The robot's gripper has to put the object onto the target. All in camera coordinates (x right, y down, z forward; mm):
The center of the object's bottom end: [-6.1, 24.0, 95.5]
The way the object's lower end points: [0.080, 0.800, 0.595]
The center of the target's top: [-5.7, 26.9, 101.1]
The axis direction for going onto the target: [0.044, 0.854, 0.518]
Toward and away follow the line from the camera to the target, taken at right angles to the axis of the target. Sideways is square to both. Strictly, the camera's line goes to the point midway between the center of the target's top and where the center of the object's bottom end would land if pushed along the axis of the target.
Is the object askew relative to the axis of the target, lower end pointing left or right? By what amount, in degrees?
3° right
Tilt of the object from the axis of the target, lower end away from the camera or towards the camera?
Away
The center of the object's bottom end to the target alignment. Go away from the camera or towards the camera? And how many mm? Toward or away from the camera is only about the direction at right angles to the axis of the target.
3.3 mm away
